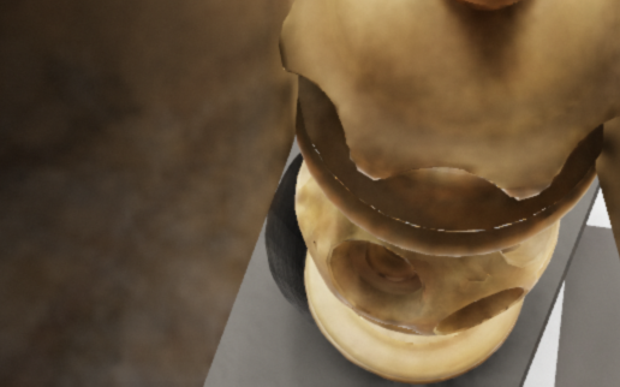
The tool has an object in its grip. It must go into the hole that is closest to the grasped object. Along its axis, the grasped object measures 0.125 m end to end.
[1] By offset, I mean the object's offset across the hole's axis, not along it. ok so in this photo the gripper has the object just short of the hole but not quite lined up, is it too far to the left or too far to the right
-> too far to the right
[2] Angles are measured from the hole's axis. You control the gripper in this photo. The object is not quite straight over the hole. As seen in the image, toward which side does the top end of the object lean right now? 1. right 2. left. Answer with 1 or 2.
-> 1
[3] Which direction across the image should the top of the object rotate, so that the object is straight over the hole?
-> Left
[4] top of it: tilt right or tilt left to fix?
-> left
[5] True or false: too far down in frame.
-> True
